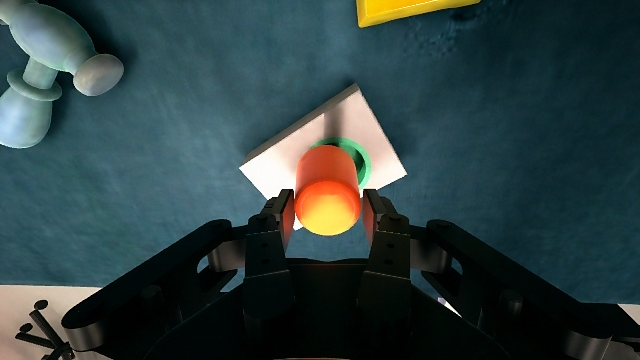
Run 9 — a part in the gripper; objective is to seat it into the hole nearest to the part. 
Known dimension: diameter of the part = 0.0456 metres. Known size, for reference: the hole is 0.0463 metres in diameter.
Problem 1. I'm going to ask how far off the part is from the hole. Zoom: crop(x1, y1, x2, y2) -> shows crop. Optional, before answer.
crop(250, 90, 410, 250)
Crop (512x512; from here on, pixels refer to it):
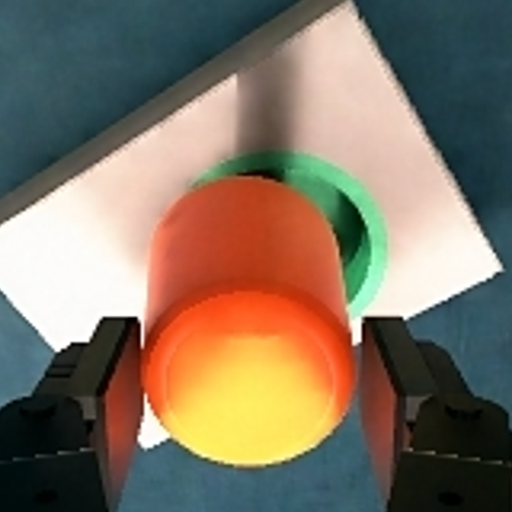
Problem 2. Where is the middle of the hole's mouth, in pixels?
(275, 256)
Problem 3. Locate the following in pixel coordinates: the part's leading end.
(243, 266)
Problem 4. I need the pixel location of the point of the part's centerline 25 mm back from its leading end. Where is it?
(242, 314)
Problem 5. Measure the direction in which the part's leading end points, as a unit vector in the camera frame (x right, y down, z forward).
[0.03, -0.43, 0.90]
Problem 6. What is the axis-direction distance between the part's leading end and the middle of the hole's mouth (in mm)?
4.6
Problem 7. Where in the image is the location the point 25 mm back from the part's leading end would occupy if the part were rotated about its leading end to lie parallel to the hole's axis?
(241, 323)
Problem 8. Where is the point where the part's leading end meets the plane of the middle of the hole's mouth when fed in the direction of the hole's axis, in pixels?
(244, 257)
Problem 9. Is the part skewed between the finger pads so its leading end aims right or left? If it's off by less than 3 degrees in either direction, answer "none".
none
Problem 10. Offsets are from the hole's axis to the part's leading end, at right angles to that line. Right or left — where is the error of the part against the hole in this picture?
Left
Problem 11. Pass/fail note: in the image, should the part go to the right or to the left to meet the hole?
To the right
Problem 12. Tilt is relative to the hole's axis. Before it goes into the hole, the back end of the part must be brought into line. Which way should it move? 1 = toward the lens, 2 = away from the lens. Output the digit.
2
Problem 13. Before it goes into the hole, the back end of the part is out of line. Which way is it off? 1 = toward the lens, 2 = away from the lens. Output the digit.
1
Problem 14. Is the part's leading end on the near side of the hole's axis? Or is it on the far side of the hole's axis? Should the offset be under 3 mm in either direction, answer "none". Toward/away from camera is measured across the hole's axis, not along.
none
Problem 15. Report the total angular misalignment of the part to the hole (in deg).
5
